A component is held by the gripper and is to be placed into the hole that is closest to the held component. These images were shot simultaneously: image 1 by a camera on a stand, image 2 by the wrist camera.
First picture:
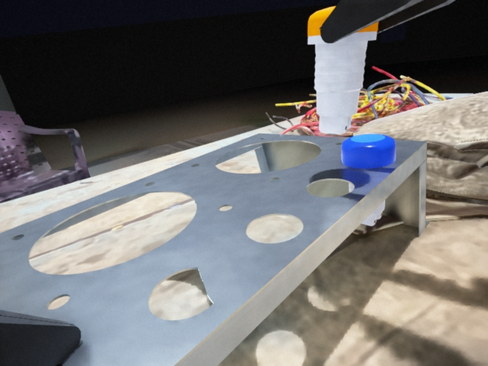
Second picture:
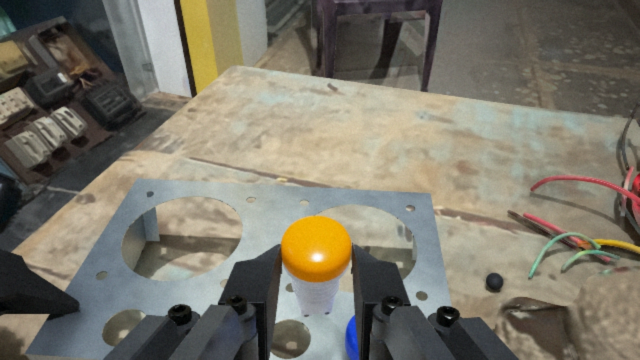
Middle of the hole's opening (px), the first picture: (329, 187)
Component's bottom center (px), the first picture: (335, 131)
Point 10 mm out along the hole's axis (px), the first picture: (328, 166)
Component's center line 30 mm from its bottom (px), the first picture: (339, 62)
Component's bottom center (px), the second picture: (314, 306)
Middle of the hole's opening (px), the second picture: (288, 338)
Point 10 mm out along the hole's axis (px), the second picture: (287, 326)
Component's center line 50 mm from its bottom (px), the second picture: (316, 238)
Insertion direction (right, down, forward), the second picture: [0.00, 0.78, 0.62]
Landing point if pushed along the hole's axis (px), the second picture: (315, 334)
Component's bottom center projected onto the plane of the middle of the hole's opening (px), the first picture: (337, 177)
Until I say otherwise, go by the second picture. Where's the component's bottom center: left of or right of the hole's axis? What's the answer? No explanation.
Right
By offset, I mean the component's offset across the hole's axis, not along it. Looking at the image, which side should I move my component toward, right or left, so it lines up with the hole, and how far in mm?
Left, 12.9 mm
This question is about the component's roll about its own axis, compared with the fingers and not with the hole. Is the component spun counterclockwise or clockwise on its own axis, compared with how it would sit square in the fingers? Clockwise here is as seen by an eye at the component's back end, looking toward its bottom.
Counterclockwise
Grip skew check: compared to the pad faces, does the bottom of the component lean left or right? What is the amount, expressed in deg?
Left, 0.5°
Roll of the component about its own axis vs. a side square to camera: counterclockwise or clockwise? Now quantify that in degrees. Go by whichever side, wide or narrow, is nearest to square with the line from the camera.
Counterclockwise, 8.6°
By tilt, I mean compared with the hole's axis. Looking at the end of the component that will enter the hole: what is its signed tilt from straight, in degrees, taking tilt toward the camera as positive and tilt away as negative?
-6.1°
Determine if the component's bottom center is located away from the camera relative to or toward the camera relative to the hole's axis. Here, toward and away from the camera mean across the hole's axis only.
Away
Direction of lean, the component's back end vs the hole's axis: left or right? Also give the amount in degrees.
Right, 0.4°
